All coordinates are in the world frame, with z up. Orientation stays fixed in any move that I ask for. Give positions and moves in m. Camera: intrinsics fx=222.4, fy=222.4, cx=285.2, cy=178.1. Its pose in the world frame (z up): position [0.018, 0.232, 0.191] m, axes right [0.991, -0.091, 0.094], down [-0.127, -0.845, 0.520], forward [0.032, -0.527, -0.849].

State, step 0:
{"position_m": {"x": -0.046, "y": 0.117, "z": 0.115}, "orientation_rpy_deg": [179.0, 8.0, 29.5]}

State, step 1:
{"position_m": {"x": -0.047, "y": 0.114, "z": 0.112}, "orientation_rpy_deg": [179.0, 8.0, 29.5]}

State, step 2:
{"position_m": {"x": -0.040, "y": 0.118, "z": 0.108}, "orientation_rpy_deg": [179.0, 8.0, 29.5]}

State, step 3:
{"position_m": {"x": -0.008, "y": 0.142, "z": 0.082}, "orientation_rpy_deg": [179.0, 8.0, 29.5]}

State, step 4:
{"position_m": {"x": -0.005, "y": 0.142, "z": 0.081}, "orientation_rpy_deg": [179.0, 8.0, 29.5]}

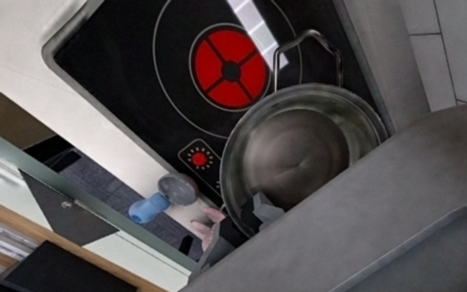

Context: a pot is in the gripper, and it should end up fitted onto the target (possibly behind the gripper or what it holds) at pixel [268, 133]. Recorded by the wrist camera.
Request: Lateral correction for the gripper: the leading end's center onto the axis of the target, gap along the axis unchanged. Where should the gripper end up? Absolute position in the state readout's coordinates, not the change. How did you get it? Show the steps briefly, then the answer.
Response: Now at {"x": -0.005, "y": 0.142, "z": 0.081}
Move by {"x": -0.018, "y": 0.006, "z": 0.000}
x: -0.005 - 0.018 = -0.023
y: 0.142 + 0.006 = 0.148
z: 0.081 + 0.000 = 0.081
Final answer: {"x": -0.023, "y": 0.148, "z": 0.081}
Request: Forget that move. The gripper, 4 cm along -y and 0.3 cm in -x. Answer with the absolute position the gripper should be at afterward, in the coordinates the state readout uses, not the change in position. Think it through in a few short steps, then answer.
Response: Now at {"x": -0.005, "y": 0.142, "z": 0.081}
Move by {"x": -0.003, "y": -0.040, "z": 0.000}
x: -0.005 - 0.003 = -0.008
y: 0.142 - 0.040 = 0.102
z: 0.081 + 0.000 = 0.081
Final answer: {"x": -0.008, "y": 0.102, "z": 0.081}
